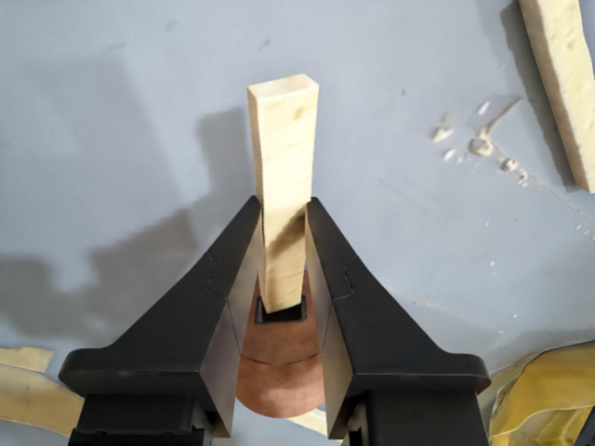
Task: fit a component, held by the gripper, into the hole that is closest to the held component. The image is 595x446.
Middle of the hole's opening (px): [280, 309]
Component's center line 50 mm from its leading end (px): [279, 218]
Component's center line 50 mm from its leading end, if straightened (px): [275, 205]
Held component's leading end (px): [280, 299]
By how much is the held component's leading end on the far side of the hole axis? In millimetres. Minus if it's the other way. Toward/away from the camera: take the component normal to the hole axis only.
1
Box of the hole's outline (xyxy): [258, 296, 303, 322]
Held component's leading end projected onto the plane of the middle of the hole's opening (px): [280, 307]
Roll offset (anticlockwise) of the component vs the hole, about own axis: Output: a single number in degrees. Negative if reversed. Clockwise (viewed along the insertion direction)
18
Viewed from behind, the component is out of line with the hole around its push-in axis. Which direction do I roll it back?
Clockwise
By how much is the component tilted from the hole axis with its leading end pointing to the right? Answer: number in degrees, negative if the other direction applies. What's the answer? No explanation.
-1
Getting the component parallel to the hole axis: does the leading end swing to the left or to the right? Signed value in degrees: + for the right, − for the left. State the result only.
1
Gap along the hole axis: 5 mm
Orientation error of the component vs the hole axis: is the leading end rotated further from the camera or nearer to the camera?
Further
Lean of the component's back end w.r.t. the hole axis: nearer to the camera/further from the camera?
Nearer
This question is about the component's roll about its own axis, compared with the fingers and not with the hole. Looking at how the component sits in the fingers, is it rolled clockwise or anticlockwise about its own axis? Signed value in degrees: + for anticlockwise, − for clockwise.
21
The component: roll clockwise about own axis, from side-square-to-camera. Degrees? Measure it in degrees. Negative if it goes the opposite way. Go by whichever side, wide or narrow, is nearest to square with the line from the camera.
-19
